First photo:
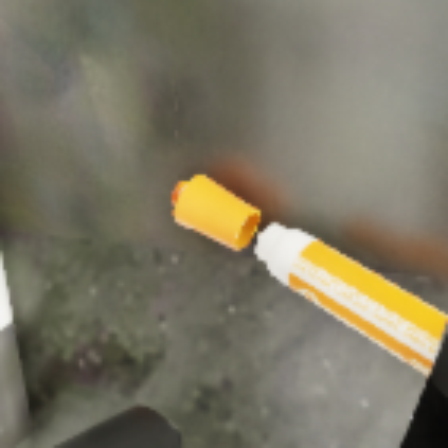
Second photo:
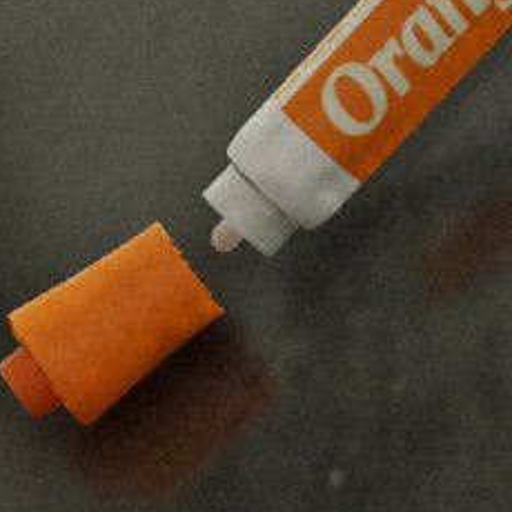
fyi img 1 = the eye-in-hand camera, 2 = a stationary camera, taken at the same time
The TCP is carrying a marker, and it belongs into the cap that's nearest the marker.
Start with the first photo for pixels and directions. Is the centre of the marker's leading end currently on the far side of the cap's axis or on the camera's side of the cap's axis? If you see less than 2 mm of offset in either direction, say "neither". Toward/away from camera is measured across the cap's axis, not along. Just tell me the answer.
neither
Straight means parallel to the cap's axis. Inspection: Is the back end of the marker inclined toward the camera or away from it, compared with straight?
The back end is inclined 11.6° toward the camera.
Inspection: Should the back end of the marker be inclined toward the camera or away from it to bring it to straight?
The back end should be inclined 11.6° away from the camera.
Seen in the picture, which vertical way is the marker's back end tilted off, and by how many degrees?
Down, 2.1°
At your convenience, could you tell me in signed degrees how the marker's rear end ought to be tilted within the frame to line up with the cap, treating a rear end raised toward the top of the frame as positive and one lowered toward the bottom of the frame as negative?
+2.1°
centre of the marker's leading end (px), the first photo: [258, 235]
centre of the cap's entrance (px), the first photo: [247, 230]
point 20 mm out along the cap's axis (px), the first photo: [299, 259]
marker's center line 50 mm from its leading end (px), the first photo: [387, 314]
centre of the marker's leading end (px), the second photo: [215, 248]
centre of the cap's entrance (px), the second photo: [190, 267]
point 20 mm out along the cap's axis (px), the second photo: [311, 178]
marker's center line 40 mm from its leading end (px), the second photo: [420, 28]
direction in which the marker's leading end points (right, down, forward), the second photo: [-0.68, 0.73, 0.09]
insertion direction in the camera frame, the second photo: [-0.81, 0.59, 0.01]
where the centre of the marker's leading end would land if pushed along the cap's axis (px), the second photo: [190, 266]
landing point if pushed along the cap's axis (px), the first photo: [248, 229]
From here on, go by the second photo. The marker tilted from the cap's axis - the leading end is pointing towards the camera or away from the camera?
away
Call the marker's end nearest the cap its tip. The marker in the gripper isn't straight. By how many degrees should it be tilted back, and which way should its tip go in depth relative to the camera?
4.6°, tip toward the camera
